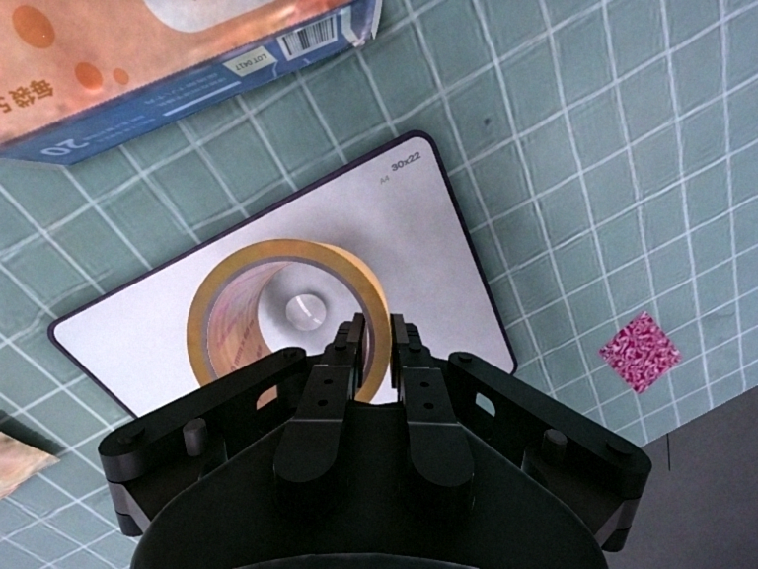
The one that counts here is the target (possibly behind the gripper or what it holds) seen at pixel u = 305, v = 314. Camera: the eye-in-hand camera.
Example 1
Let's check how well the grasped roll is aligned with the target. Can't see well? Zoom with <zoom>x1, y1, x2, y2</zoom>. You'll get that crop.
<zoom>160, 220, 410, 470</zoom>
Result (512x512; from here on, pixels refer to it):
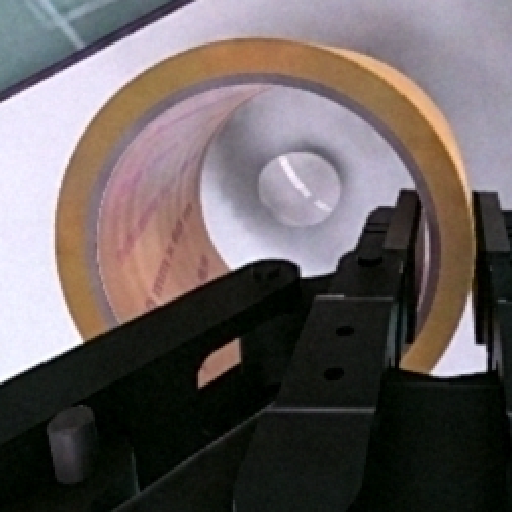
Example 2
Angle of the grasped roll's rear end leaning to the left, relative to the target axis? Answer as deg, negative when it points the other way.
10.6
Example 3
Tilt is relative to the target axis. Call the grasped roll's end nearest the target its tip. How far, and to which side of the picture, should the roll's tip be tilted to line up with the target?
10.6° to the left
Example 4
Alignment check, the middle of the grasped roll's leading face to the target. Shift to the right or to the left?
left
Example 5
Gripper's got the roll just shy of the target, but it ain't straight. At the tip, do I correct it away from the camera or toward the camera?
Toward
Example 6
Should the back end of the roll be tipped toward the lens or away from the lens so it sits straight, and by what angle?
Away from the lens, 10.4°
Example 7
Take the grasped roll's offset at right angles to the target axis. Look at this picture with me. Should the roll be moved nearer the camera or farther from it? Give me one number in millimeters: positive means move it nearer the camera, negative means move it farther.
-9.4 mm
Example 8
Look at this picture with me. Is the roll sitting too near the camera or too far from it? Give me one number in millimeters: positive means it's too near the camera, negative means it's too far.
+9.4 mm
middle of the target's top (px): (298, 192)
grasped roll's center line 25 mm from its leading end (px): (298, 216)
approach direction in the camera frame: [-0.13, -0.32, 0.94]
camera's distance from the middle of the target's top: 21.7 cm
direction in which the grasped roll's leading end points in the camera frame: [0.00, -0.11, 0.99]
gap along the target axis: 20.3 mm
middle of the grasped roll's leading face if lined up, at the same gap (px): (291, 219)
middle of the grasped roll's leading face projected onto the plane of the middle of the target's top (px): (322, 172)
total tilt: 14.8°
